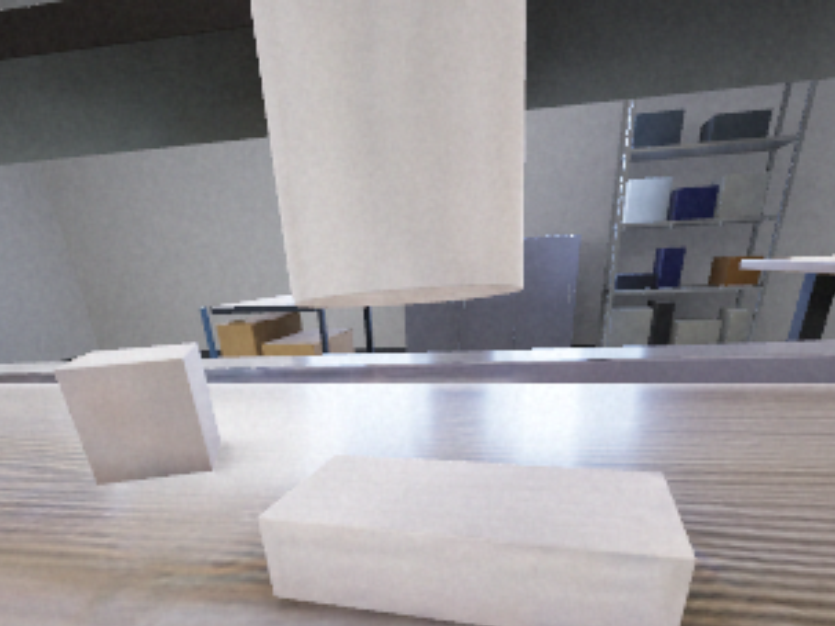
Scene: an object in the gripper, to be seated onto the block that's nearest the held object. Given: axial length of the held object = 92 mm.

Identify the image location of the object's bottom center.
(407, 298)
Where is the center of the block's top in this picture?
(471, 493)
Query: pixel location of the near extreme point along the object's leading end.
(399, 289)
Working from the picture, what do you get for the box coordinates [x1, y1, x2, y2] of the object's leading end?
[293, 285, 521, 307]
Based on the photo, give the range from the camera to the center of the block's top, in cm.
8.2 cm
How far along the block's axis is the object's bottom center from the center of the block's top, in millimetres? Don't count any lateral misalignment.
28.9 mm
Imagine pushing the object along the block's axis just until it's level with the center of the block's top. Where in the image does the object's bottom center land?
(417, 498)
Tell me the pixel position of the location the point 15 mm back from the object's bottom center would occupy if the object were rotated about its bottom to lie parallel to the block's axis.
(401, 159)
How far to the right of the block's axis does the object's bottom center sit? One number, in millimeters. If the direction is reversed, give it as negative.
-8.5
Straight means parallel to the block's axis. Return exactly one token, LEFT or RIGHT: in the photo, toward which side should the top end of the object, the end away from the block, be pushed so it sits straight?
RIGHT
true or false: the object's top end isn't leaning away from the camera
false
